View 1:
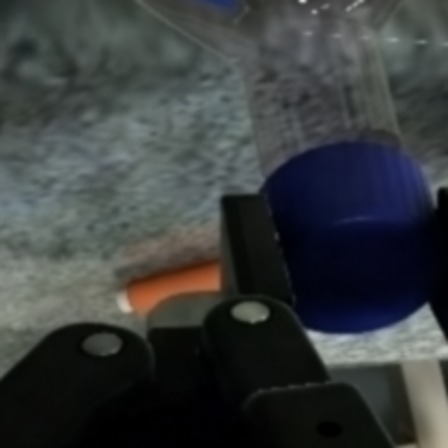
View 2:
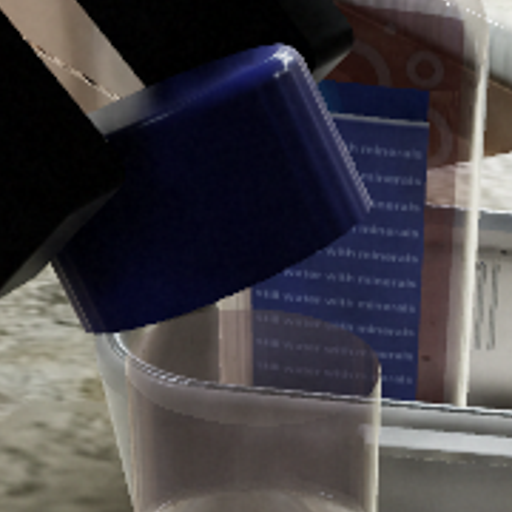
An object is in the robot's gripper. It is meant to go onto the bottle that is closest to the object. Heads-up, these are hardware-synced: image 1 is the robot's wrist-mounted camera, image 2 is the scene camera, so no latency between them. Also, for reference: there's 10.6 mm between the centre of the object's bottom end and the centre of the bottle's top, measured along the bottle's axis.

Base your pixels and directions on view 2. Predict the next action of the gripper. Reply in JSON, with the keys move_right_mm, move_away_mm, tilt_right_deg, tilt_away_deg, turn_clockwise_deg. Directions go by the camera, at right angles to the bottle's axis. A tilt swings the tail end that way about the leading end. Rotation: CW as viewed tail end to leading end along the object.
{"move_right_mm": 2.4, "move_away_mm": -1.2, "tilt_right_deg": 25, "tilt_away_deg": -13, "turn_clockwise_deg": 0}
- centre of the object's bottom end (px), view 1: [340, 209]
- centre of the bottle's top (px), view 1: [330, 158]
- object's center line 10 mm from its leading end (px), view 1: [349, 250]
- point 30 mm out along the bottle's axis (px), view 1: [364, 320]
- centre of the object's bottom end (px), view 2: [228, 262]
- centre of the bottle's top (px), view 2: [254, 364]
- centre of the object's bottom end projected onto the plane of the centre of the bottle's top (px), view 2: [230, 358]
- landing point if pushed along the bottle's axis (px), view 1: [328, 153]
